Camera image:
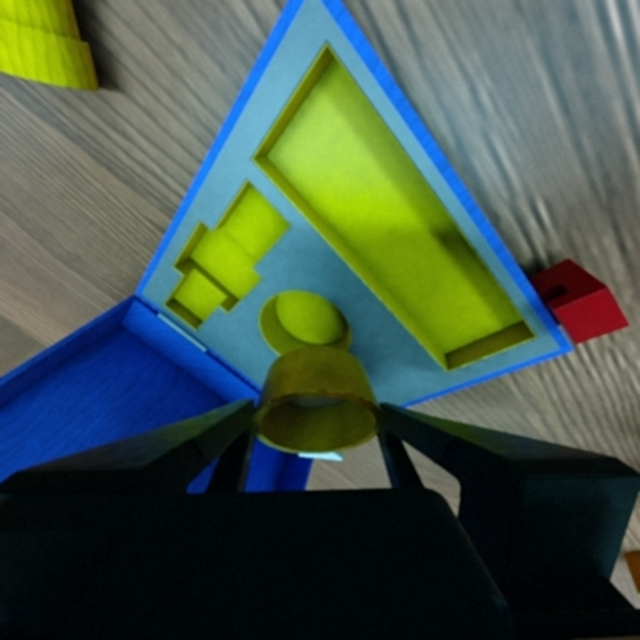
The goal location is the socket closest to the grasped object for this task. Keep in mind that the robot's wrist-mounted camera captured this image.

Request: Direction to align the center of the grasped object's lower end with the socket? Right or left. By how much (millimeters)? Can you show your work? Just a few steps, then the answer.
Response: Leading end at (316,378), socket at (303,333)
Gap along the axis ≈ 30.9 mm
Pushed straight in, it lands at (328,340)
Its miss has a component of 25.8 px right
Scale that way ≈ 1.63 px/mm
Offset = 25.8 / 1.63 = 15.8 mm
So: 15.8 mm left
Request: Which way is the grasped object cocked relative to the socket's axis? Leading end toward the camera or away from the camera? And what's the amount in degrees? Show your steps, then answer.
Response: Leading end at (316,378)
20 mm back along its center line: (317,415)
If it were straight, that would be at (305,411)
The difference has a component of 0.4 px away from the camera
At about 1.26 px/mm, that's 0.4 / 1.26 = 0.3 mm
Its rear end leans asin(0.3 / 20) = 1° that way, so its leading end points toward the camera
So: 1 deg toward
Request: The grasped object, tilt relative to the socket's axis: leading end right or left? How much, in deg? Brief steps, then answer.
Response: Leading end at (316,378)
20 mm back along its center line: (317,415)
If it were straight, that would be at (305,411)
The difference has a component of 12.4 px right
At about 2.2 px/mm, that's 12.4 / 2.2 = 5.6 mm
Its rear end leans asin(5.6 / 20) = 16° that way, so its leading end points left
So: 16 deg left
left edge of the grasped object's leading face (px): (267,371)
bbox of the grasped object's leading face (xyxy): [266, 345, 365, 404]
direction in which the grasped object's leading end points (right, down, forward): [-0.03, -0.67, 0.75]
